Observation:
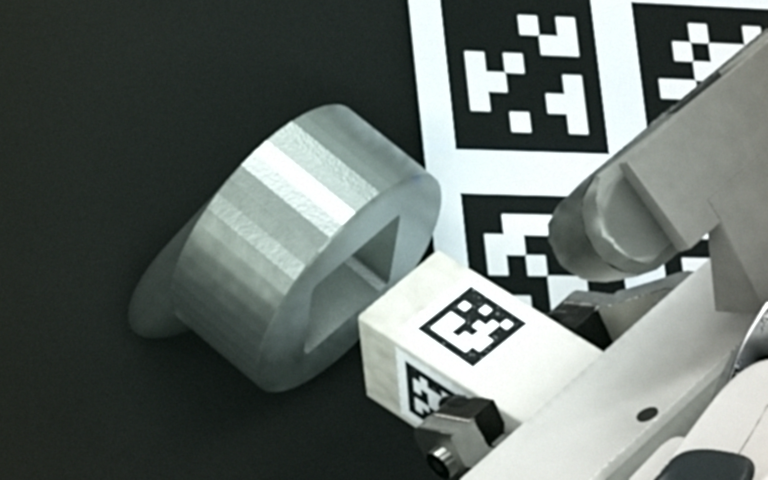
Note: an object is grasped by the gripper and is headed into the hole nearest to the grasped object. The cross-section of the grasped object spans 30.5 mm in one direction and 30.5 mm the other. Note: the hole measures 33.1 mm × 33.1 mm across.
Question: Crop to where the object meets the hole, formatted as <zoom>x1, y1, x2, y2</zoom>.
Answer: <zoom>230, 90, 620, 480</zoom>
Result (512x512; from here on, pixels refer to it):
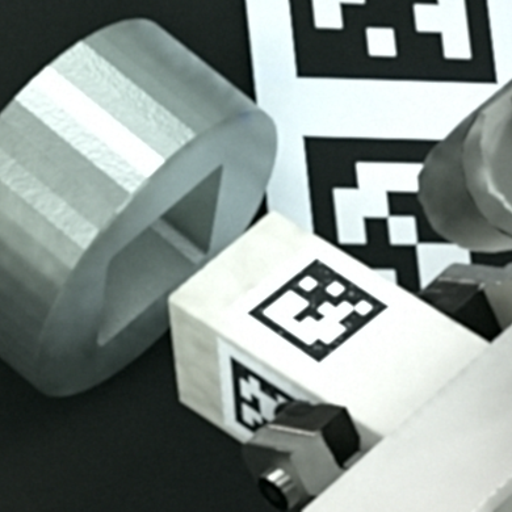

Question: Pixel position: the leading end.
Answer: (225, 304)

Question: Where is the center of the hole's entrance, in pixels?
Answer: (159, 256)

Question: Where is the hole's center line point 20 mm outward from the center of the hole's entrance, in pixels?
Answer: (234, 319)

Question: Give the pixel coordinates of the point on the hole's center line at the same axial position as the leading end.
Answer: (230, 315)

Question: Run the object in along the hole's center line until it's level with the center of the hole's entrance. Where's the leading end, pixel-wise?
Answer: (154, 246)

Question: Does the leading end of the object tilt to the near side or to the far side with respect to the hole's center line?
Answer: far side

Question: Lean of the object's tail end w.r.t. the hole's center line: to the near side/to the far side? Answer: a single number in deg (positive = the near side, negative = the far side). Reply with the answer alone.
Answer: 12.4

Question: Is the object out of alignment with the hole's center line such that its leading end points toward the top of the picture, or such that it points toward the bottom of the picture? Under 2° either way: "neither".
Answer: down

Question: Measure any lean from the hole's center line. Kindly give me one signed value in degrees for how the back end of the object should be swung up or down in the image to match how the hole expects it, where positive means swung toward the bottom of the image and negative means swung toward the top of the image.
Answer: +6.0°

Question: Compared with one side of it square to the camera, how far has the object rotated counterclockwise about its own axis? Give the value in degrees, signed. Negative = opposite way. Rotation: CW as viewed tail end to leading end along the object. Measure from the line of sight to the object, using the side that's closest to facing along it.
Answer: -32.1

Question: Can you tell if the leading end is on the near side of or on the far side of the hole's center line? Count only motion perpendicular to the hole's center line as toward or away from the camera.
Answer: near side

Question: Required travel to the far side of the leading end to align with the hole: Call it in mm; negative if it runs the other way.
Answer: 6.6
